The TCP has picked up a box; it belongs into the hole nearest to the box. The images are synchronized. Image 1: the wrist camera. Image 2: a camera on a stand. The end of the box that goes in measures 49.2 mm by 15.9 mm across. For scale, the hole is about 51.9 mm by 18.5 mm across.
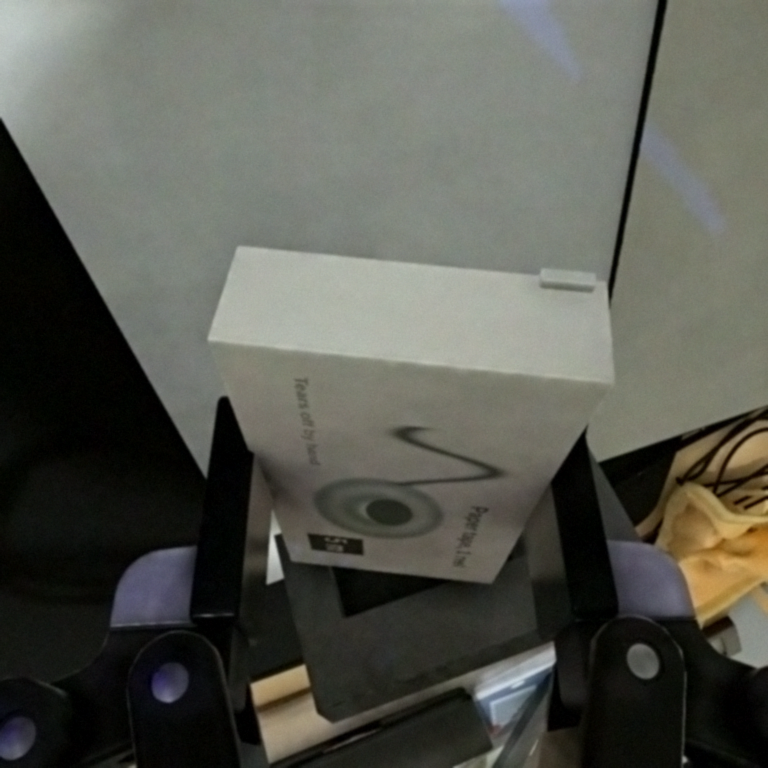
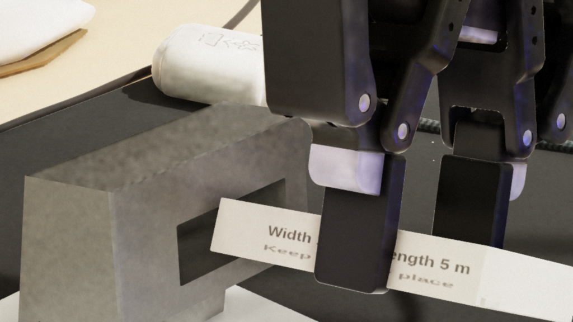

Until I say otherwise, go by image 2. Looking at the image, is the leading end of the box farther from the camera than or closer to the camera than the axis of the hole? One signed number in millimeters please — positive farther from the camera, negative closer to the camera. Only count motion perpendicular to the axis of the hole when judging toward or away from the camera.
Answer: 8.7

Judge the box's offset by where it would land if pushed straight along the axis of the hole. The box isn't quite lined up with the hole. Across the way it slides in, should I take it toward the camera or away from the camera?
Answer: toward

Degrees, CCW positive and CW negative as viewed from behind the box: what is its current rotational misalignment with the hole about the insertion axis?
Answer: -24°

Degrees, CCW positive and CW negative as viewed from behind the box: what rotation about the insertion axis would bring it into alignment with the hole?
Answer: 24°

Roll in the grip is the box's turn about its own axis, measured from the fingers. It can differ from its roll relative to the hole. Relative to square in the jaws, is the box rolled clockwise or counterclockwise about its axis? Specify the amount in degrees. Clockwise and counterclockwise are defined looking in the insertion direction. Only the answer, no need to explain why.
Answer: clockwise, 7 degrees

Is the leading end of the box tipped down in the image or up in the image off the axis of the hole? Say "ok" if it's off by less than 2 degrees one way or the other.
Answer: ok

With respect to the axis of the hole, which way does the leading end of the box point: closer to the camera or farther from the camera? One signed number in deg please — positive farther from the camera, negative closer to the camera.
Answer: 4

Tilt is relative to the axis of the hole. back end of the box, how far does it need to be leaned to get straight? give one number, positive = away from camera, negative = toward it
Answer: +4°

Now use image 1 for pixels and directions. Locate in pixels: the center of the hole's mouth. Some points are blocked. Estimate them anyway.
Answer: (429, 549)

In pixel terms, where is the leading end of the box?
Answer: (394, 541)

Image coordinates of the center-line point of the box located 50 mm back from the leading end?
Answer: (403, 456)

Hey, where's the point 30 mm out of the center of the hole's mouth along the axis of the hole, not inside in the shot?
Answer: (430, 506)

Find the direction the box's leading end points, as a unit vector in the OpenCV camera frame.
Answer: [-0.02, 0.52, 0.85]

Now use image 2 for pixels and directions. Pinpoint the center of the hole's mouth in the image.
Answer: (234, 230)

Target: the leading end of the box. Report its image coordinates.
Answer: (267, 235)

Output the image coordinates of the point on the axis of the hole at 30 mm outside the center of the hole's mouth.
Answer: (316, 246)

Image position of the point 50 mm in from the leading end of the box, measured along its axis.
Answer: (401, 261)

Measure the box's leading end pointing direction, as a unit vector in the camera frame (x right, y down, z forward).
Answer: [-0.76, -0.12, 0.64]

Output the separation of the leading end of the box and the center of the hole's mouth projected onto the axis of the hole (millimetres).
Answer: 6.1 mm

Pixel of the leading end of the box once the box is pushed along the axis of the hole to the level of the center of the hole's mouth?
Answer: (251, 231)

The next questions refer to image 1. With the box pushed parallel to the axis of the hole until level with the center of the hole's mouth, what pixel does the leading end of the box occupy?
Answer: (395, 548)

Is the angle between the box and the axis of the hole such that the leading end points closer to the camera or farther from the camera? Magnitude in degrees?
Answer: farther, 1 degree

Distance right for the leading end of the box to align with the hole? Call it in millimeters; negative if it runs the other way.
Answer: 8.7

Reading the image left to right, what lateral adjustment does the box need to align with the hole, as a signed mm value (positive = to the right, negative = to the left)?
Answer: +8.7 mm
